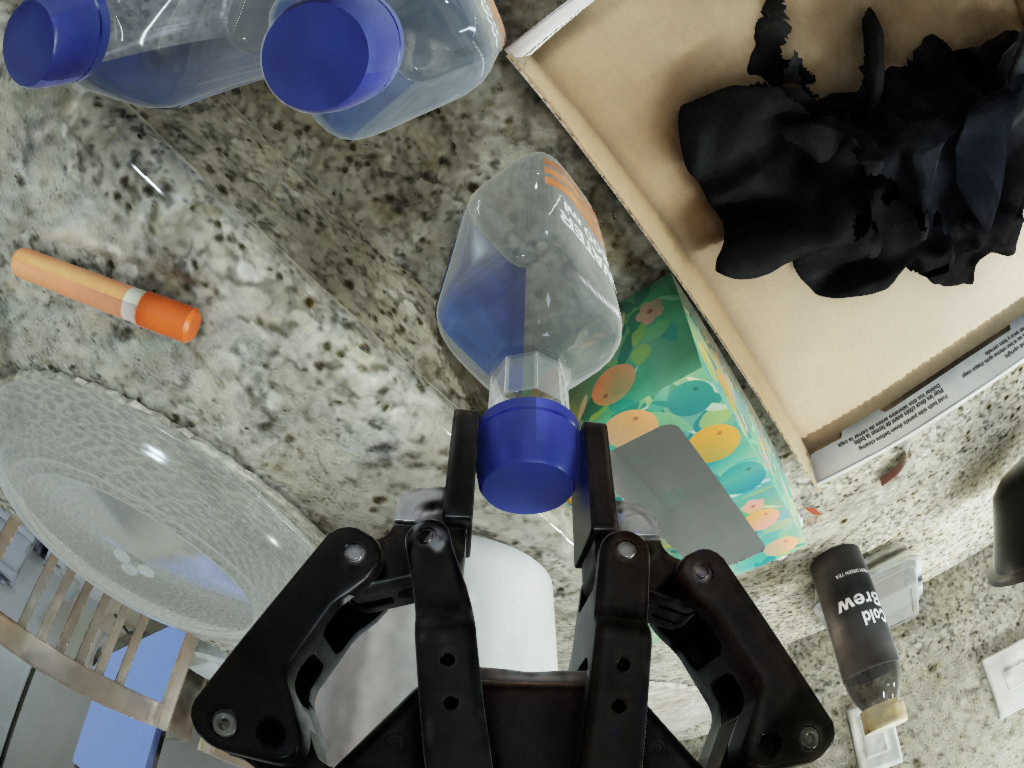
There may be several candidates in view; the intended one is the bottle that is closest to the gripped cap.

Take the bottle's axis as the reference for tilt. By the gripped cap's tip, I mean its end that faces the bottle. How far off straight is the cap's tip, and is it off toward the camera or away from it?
3.4°, toward the camera
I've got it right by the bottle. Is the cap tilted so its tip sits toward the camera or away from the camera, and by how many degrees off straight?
Tip toward the camera, 3.4°
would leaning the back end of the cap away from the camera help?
no
